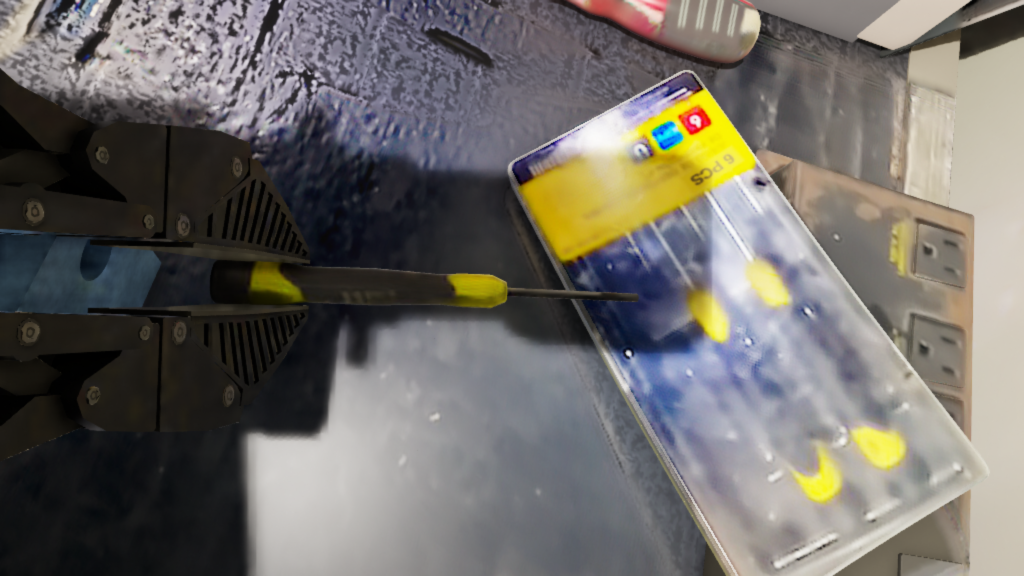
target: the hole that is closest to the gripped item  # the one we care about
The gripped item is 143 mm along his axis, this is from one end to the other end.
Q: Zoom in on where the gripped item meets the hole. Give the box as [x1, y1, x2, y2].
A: [20, 70, 450, 500]
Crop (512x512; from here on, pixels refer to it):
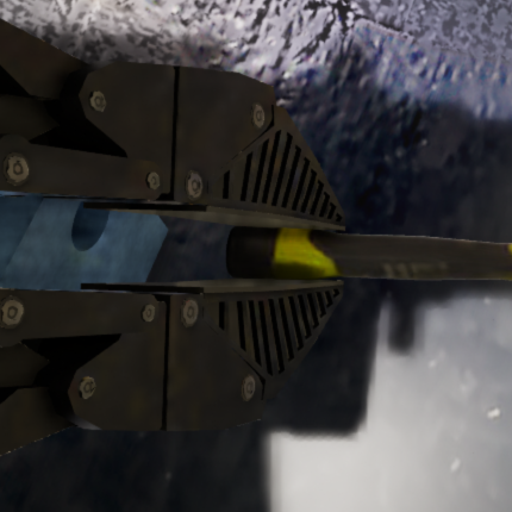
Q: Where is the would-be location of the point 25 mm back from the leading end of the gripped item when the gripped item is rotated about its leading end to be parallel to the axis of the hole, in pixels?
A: (326, 274)
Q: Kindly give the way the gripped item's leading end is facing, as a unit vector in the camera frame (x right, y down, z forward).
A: [-0.99, -0.04, -0.16]
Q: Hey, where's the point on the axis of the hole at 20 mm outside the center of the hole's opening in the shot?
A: (170, 237)
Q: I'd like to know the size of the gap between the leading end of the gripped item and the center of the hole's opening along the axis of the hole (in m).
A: 0.036
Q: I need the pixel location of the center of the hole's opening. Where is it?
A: (91, 218)
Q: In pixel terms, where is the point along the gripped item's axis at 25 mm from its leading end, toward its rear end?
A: (329, 255)
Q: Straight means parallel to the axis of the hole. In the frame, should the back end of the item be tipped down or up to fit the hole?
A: down
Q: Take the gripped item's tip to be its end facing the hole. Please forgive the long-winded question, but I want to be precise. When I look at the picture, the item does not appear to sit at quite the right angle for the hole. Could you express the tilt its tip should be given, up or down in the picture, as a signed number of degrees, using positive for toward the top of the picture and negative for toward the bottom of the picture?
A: +12.0°
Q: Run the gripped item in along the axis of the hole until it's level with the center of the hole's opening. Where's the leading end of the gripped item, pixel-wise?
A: (91, 217)
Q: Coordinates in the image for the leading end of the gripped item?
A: (233, 251)
